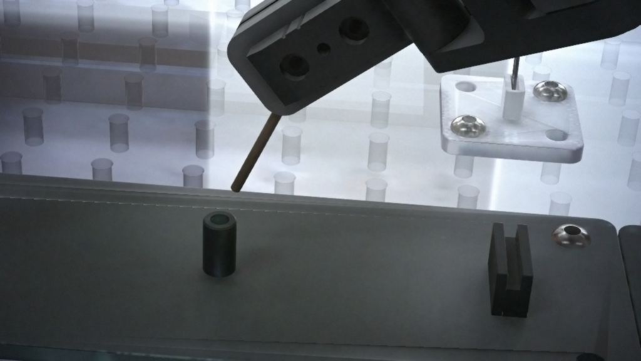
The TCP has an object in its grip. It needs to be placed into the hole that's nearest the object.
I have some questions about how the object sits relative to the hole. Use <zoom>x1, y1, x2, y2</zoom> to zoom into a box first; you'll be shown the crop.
<zoom>140, 60, 340, 260</zoom>
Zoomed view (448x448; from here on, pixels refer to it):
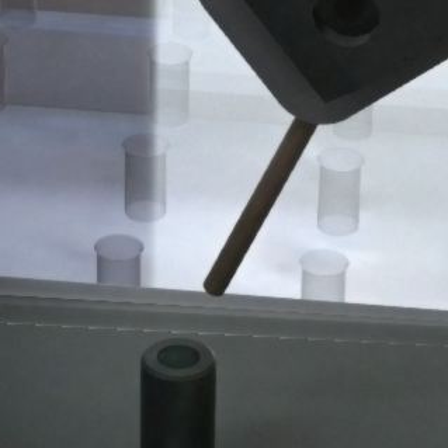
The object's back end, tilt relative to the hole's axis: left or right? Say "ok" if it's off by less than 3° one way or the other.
Right
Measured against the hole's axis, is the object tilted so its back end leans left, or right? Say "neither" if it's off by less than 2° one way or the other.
Right
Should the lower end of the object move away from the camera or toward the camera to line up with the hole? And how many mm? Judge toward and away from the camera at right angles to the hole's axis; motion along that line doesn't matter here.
Toward, 6.6 mm
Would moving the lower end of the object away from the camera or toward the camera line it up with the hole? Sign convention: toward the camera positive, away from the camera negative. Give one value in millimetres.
6.6
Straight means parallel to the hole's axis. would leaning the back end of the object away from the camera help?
yes
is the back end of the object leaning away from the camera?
no
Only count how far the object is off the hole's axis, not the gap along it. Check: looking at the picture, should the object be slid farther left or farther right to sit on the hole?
Farther left
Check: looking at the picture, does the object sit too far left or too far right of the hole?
Too far right
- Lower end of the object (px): x=212, y=289
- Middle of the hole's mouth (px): x=178, y=356
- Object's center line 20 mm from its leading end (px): x=291, y=147
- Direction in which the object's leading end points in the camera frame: [-0.44, 0.74, 0.52]
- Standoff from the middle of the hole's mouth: 4.2 mm
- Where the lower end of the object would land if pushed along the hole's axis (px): x=212, y=322
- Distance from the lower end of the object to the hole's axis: 7.5 mm
